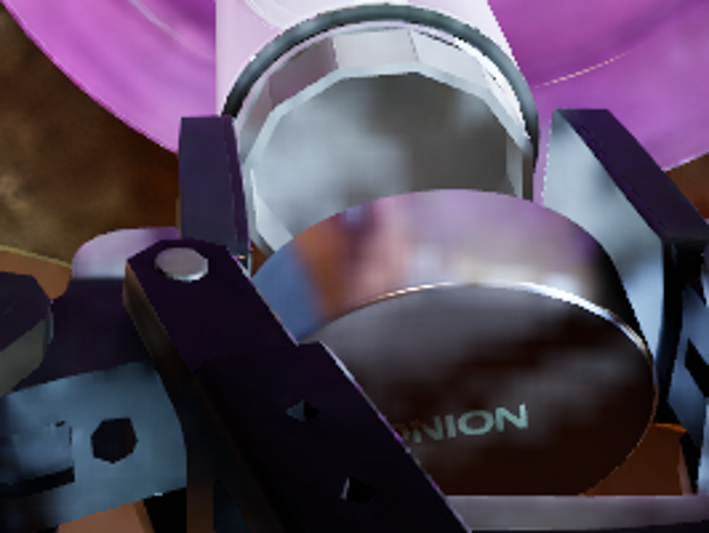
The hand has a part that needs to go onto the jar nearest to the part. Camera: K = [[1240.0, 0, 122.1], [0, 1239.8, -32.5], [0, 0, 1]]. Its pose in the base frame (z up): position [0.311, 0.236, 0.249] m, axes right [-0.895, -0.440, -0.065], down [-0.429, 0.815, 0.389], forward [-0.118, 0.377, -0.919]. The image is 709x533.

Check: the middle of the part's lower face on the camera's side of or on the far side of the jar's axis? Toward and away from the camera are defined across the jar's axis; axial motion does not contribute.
Far side
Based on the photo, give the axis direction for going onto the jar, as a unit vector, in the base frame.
[0.00, 0.00, -1.00]
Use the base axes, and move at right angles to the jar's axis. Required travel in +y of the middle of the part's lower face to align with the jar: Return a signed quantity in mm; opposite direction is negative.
-2.9
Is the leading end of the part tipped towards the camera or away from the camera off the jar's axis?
Towards
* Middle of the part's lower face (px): (425, 326)
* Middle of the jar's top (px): (387, 191)
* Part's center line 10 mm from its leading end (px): (443, 402)
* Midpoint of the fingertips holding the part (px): (379, 180)
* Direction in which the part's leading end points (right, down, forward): [0.00, -0.57, 0.82]
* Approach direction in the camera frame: [0.06, -0.39, 0.92]
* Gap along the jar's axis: 21.1 mm
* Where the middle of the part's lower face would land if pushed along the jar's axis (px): (398, 219)
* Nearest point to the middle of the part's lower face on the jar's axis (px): (412, 296)
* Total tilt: 12°
